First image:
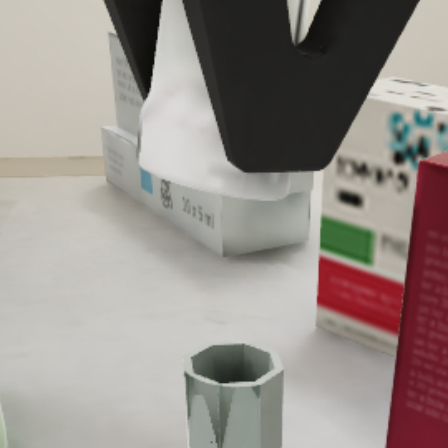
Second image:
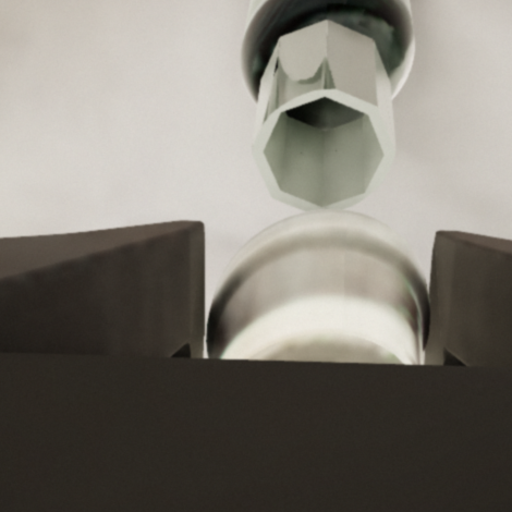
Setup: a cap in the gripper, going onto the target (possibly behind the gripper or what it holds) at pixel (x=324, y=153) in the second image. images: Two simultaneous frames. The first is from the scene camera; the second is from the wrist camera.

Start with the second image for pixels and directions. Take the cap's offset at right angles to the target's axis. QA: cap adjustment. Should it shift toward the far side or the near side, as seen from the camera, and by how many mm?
Near side, 3 mm
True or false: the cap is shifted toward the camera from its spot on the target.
False
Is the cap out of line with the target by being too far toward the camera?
No
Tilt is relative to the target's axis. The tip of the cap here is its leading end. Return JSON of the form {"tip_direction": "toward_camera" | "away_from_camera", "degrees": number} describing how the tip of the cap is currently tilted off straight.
{"tip_direction": "away_from_camera", "degrees": 11}
